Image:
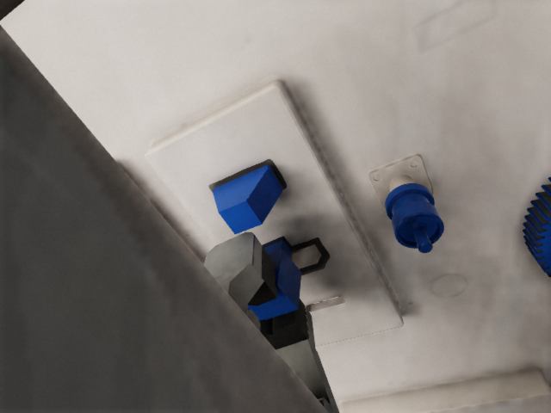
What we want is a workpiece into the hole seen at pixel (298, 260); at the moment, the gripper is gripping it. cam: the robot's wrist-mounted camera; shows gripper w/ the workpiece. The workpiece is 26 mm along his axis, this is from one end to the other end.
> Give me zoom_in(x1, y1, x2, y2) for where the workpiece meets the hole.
zoom_in(190, 170, 360, 340)
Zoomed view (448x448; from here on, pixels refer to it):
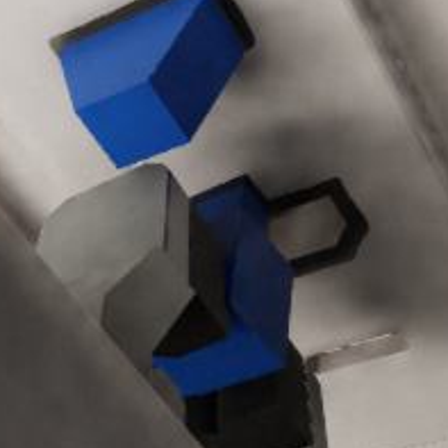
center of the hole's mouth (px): (284, 239)
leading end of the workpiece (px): (213, 213)
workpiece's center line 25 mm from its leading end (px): (186, 355)
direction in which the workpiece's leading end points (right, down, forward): [0.12, -0.59, 0.80]
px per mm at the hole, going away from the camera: 5.0
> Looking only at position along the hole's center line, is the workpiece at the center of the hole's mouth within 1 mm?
yes
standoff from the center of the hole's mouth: 0.9 mm
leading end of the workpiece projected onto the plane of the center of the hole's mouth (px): (213, 209)
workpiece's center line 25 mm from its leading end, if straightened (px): (194, 354)
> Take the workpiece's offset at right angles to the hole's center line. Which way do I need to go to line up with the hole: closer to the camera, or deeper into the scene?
Deeper into the scene.
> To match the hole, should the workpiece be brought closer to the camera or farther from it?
Farther
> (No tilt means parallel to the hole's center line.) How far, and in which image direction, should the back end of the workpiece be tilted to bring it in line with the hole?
2.2° to the right
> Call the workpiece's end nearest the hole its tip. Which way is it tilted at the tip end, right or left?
right
